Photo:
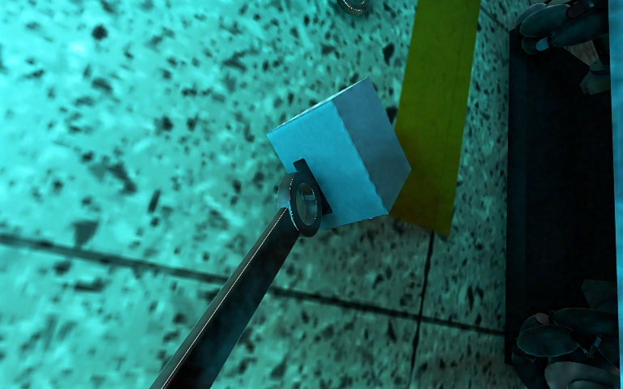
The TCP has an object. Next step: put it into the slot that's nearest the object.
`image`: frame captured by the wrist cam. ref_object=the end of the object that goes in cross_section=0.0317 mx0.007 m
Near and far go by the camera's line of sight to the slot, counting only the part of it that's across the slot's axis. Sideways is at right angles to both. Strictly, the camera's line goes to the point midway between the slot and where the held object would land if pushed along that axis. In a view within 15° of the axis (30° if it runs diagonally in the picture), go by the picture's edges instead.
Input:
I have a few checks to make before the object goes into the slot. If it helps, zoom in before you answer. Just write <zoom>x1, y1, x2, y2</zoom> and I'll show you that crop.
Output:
<zoom>120, 99, 410, 389</zoom>
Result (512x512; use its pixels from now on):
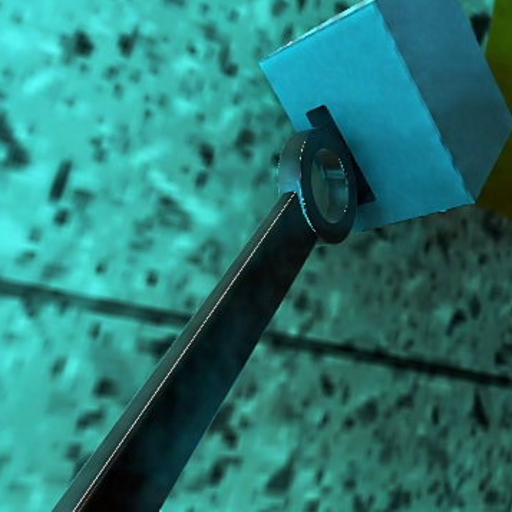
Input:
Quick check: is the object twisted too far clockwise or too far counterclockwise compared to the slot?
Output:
clockwise
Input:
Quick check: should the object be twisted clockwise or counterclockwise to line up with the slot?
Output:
counterclockwise
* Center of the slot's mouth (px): (341, 157)
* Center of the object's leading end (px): (339, 157)
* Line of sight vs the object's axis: 37.1 degrees
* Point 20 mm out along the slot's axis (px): (309, 189)
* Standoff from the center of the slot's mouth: 1.0 mm
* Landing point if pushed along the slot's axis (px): (341, 155)
